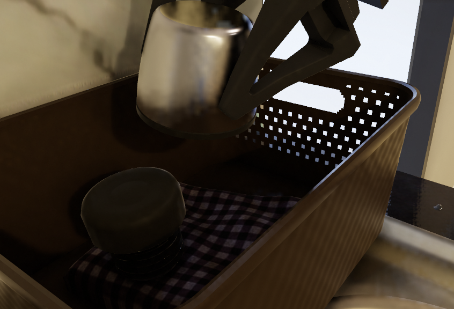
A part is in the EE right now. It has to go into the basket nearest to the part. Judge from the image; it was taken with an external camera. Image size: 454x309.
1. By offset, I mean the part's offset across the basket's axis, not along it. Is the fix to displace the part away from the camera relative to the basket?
No

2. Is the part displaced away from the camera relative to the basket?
Yes

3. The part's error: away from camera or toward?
Away from the camera.

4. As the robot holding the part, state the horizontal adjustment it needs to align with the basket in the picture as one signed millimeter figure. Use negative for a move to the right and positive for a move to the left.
+1.0 mm

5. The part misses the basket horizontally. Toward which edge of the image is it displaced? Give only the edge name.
right

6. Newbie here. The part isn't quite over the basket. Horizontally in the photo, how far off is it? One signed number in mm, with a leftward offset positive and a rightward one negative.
-1.0 mm

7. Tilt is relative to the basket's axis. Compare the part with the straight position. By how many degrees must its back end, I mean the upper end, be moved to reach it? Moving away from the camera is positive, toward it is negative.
+6.7°

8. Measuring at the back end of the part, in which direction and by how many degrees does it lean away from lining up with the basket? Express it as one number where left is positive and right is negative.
-8.3°

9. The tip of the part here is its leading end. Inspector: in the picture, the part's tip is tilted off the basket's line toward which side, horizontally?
Left
